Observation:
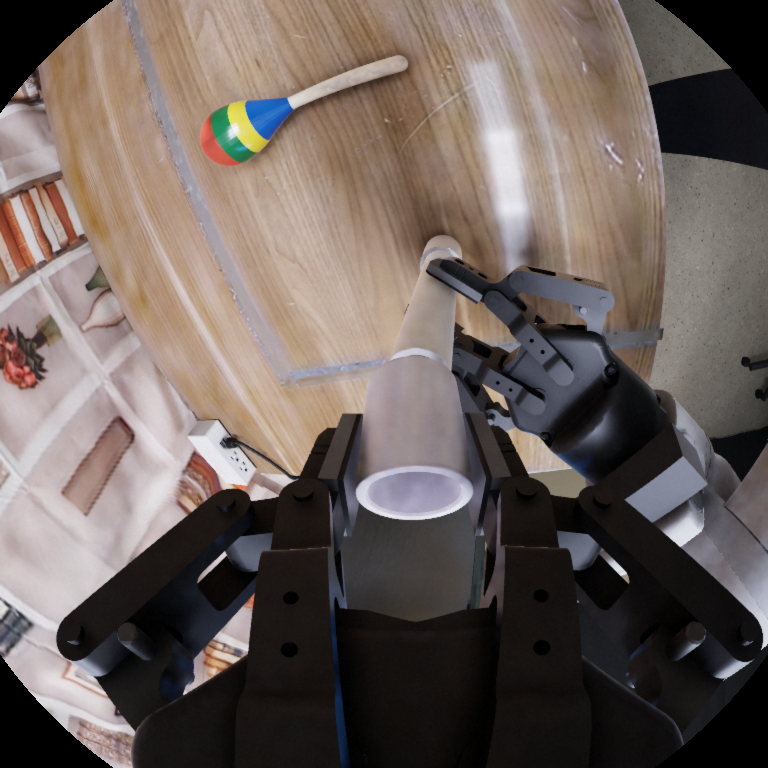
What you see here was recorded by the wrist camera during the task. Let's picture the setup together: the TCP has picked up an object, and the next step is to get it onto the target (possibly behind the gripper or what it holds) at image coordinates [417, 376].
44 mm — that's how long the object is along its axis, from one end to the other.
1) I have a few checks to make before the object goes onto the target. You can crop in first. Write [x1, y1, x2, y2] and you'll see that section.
[240, 260, 510, 530]
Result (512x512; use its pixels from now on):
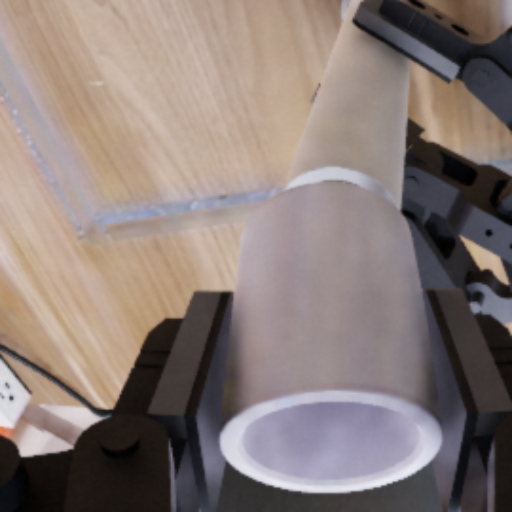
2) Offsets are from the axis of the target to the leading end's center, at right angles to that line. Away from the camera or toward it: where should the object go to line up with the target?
Away from it
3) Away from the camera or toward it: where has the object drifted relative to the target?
Toward it
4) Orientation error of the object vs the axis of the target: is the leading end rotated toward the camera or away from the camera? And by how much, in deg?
2° toward
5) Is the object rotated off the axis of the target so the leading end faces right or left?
left
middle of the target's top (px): [337, 220]
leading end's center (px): [326, 248]
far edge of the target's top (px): [326, 265]
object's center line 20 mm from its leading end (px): [328, 328]
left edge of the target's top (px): [276, 207]
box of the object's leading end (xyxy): [240, 180, 411, 304]
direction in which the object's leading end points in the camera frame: [0.04, -0.68, 0.73]
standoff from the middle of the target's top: 12.9 mm
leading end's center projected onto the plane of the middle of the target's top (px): [335, 209]
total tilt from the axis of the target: 11°
